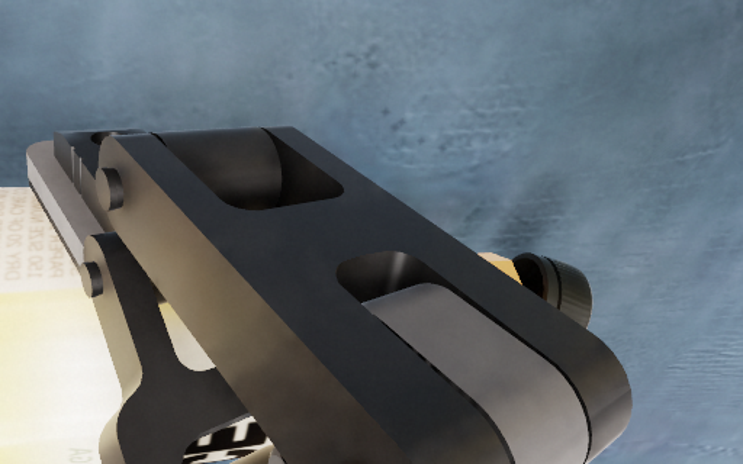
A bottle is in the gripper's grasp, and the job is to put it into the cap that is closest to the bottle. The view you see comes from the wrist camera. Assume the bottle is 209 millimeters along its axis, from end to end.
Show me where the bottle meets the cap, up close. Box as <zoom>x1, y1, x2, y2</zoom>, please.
<zoom>420, 200, 590, 370</zoom>
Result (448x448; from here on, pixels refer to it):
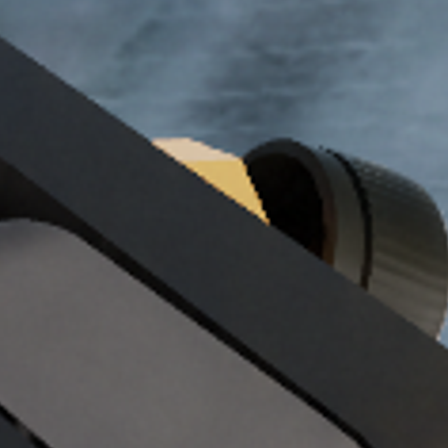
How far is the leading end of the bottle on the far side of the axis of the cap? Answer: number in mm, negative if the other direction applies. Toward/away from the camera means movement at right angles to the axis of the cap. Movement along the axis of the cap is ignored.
0.1
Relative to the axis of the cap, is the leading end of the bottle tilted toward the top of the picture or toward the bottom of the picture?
Up
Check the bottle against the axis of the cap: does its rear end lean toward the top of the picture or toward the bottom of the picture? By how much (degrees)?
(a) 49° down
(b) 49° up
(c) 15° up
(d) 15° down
d
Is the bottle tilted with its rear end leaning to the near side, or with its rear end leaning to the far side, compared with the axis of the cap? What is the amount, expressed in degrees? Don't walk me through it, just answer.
10° to the near side
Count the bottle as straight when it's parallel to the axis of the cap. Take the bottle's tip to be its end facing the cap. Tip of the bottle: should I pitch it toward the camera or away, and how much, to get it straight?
Toward, 10°
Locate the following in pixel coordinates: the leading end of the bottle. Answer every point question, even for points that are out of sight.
(201, 243)
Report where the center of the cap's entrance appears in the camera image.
(256, 258)
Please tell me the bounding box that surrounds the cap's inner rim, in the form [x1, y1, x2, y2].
[195, 153, 324, 367]
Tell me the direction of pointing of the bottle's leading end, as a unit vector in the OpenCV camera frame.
[0.89, -0.02, 0.46]
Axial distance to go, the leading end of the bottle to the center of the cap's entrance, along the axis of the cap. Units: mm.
7.5 mm
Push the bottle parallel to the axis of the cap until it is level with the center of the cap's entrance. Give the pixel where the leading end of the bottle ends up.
(256, 257)
